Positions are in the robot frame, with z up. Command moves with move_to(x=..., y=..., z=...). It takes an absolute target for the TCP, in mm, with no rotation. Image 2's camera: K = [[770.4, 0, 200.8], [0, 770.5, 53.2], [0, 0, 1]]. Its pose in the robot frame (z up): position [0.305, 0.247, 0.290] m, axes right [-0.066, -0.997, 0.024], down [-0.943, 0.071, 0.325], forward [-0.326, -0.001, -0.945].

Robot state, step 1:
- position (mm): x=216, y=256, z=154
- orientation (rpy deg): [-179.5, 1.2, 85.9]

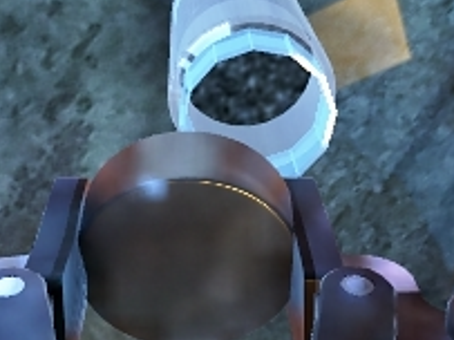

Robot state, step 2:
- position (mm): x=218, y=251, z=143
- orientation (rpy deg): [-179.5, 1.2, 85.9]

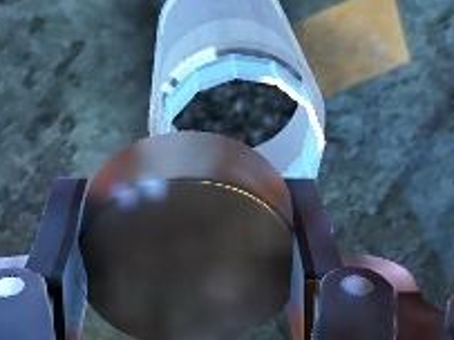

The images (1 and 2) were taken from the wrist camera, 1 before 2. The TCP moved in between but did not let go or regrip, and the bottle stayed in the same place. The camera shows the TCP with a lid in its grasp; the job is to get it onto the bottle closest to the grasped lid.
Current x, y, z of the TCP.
x=218, y=251, z=143

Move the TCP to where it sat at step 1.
move_to(x=216, y=256, z=154)

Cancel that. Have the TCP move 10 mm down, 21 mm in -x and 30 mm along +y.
move_to(x=197, y=281, z=133)

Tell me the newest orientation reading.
[-179.5, 1.2, 85.9]

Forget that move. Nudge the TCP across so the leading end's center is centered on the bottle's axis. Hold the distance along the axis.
move_to(x=224, y=239, z=143)
